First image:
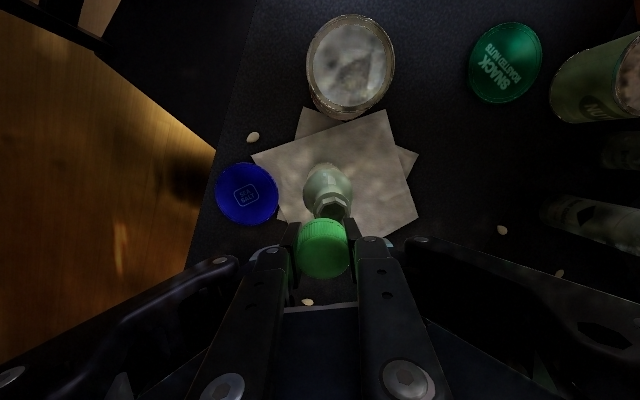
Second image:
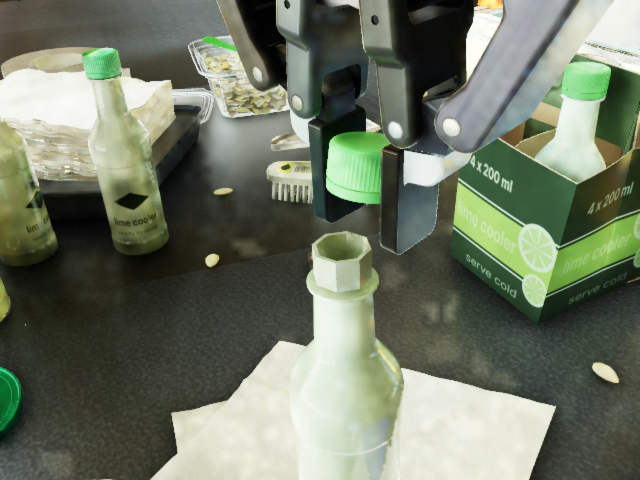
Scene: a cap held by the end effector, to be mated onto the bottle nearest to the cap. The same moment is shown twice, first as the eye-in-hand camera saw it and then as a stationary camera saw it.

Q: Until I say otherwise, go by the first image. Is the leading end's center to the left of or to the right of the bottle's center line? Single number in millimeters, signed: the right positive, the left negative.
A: -7.5
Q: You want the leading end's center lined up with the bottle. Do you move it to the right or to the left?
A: Right
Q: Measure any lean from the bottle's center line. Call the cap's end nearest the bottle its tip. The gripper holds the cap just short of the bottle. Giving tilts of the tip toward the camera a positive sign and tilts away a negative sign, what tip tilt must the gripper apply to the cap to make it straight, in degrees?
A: -9°
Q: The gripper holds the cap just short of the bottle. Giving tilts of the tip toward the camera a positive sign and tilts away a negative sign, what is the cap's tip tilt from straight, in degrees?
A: +9°
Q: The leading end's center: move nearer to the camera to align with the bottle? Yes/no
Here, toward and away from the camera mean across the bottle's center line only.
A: Yes
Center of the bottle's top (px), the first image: (333, 216)
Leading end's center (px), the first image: (322, 239)
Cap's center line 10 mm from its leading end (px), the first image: (323, 251)
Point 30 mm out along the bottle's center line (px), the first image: (337, 235)
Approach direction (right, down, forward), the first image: [0.00, -0.23, 0.97]
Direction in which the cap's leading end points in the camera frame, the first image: [-0.02, -0.38, 0.92]
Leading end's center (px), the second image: (365, 188)
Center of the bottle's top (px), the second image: (341, 246)
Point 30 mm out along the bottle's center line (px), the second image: (339, 168)
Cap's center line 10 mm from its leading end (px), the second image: (369, 159)
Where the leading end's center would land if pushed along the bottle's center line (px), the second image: (365, 249)
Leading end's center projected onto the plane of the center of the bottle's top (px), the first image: (322, 224)
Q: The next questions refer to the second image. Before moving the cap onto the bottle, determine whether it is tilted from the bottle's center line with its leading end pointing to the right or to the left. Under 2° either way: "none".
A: Left
